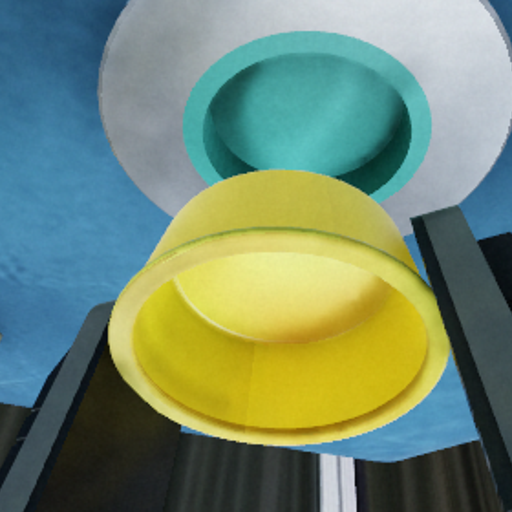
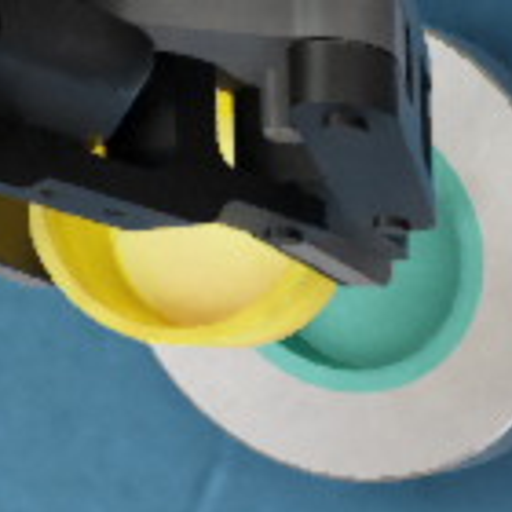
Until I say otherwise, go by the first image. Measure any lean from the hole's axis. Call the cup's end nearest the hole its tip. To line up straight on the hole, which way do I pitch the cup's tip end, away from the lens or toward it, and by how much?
Toward the lens, 13°
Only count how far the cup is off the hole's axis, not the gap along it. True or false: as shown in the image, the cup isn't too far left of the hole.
False
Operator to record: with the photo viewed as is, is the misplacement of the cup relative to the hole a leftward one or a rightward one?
Leftward
